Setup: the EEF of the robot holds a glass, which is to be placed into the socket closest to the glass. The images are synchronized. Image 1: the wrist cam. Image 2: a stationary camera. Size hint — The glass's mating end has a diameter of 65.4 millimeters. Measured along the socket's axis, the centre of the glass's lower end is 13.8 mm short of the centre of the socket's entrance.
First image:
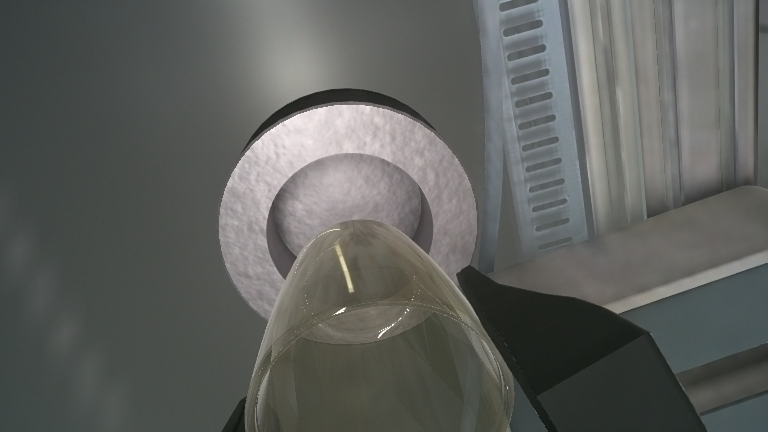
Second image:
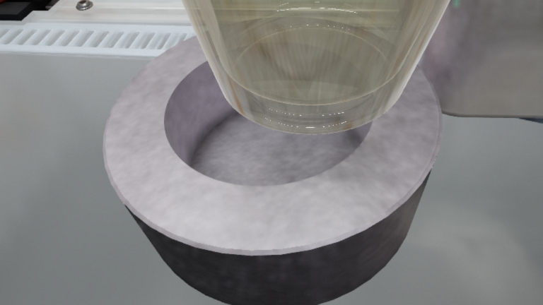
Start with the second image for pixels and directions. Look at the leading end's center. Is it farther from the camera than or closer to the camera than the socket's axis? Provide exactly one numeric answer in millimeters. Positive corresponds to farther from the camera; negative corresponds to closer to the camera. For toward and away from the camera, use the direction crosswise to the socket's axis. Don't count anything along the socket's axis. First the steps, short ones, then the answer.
The second image: leading end at (310, 72), socket at (267, 101)
The first image: leading end at (359, 280), socket at (351, 234)
Let g be the gap along the axis, d the offset away from the second image's camera, and s the offset to the right in the second image
s ≈ 14.2 mm
In the second image it looks 6.9 mm out along the axis: 0.75 g + 0.66 d - 0.05 s = 6.9
In the first image it looks 1.3 mm across the axis (right is positive): 0.93 d + 0.37 s = 1.3
Solving: g = 13.9 mm, d = -4.3 mm
So: -4.3

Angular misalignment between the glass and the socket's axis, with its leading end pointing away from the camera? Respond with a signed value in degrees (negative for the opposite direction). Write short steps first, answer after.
Leading end at (310, 72)
10 mm back along its center line: (310, 42)
If it were straight, that would be at (310, 43)
The difference has a component of 0.3 px farther from the camera
At about 2.04 px/mm, that's 0.3 / 2.04 = 0.1 mm
Its tail end leans asin(0.1 / 10) = 1° that way, so its leading end points closer to the camera
So: -1

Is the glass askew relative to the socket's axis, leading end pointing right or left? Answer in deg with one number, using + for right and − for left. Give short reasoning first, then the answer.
Leading end at (310, 72)
10 mm back along its center line: (310, 42)
If it were straight, that would be at (310, 43)
The difference has a component of 0.9 px right
At about 3.59 px/mm, that's 0.9 / 3.59 = 0.3 mm
Its tail end leans asin(0.3 / 10) = 2° that way, so its leading end points left
So: -2

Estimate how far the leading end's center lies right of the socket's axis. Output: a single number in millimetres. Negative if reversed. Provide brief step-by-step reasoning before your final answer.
Leading end at (310, 72), socket at (267, 101)
Gap along the axis ≈ 13.8 mm
Pushed straight in, it lands at (310, 106)
Its miss has a component of 42.7 px right
Scale that way ≈ 3.01 px/mm
Offset = 42.7 / 3.01 = 14.2 mm
So: 14.2
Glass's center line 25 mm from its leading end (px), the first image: (364, 312)
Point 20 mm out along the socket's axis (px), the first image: (353, 253)
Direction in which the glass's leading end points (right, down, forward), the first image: [-0.12, -0.36, 0.92]
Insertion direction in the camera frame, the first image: [-0.10, -0.35, 0.93]
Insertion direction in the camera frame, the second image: [0.09, 0.65, 0.75]
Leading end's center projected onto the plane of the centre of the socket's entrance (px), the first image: (357, 265)

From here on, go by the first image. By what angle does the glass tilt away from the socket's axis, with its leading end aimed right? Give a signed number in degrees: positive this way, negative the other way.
-1
